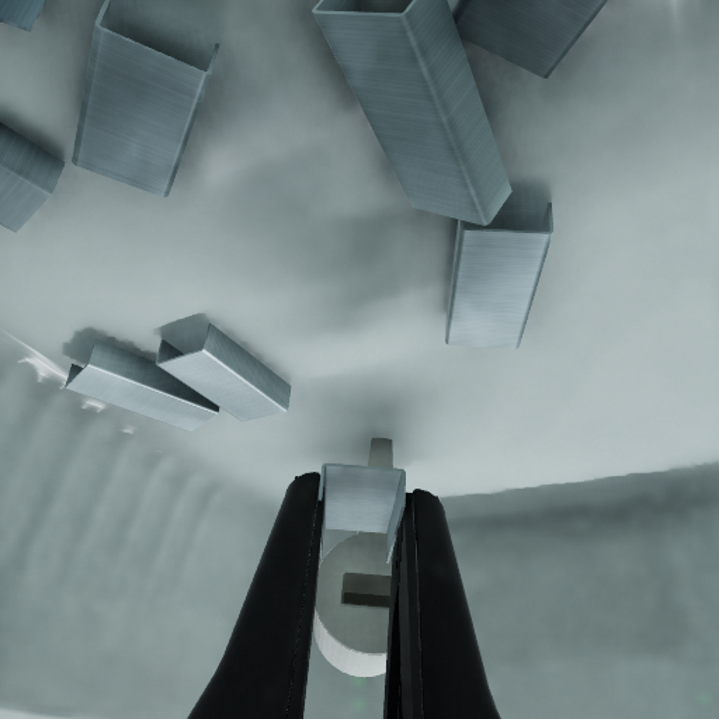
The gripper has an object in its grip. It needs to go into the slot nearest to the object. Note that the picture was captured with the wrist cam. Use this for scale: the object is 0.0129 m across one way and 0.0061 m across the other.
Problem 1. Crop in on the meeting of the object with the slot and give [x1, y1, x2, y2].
[230, 460, 410, 640]
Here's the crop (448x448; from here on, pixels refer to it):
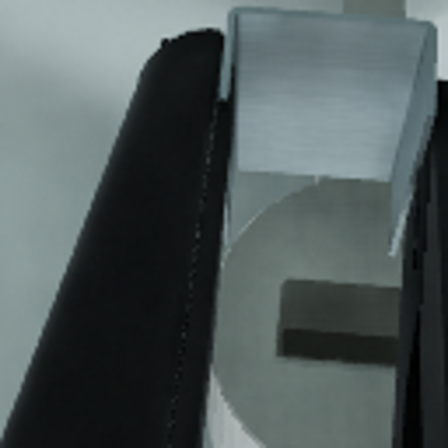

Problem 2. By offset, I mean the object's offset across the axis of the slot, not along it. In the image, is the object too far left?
Yes

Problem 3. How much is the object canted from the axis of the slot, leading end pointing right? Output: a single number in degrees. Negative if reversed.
+1

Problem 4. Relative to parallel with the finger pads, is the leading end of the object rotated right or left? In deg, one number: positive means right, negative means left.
0

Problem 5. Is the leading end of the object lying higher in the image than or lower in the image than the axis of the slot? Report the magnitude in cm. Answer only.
0.24 cm higher

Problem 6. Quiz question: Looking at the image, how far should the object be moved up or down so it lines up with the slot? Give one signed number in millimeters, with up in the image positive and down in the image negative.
-2.4 mm
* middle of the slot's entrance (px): (357, 323)
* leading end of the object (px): (311, 208)
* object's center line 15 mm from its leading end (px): (319, 140)
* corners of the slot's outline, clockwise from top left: (281, 277), (436, 290), (434, 370), (275, 356)
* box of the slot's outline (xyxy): [275, 277, 436, 370]
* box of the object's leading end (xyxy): [221, 162, 398, 256]
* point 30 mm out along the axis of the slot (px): (388, 219)

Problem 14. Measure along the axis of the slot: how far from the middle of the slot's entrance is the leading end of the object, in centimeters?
Can't tell exactly when looking along the axis: roughly 1.70 to 3.40 cm. A look from the side would help.
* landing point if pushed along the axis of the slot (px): (296, 293)
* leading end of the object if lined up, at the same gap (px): (381, 242)
